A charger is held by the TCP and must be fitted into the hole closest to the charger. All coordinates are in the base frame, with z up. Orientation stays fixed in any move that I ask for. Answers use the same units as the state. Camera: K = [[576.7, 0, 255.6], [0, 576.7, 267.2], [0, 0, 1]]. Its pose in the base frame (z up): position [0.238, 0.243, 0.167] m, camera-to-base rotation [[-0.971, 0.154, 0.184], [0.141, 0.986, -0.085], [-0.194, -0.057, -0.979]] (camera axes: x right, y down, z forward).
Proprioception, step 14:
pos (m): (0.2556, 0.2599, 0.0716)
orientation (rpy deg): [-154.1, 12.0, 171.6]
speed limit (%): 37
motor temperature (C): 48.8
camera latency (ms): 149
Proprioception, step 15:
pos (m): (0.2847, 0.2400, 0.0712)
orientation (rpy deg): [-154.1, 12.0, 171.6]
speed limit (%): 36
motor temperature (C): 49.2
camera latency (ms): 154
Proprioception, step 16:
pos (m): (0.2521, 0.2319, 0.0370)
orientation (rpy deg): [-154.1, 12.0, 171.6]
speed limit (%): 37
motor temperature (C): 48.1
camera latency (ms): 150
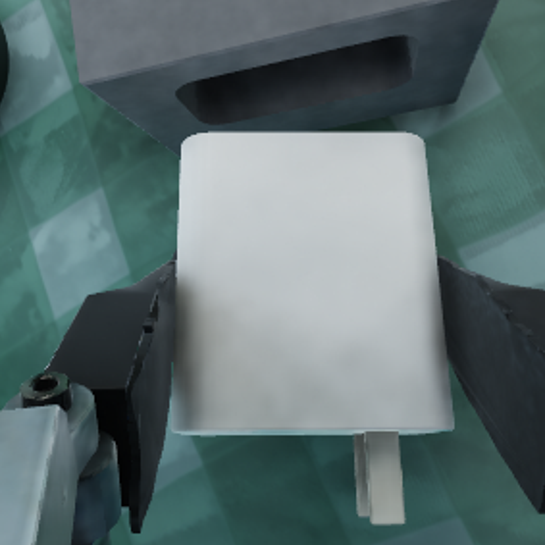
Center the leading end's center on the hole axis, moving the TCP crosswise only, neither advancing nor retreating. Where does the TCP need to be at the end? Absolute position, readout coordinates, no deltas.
(0.2498, 0.2319, 0.0368)
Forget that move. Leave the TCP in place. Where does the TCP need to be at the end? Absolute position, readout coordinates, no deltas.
(0.2521, 0.2319, 0.0370)
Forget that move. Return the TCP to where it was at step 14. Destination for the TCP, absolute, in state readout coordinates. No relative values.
(0.2556, 0.2599, 0.0716)
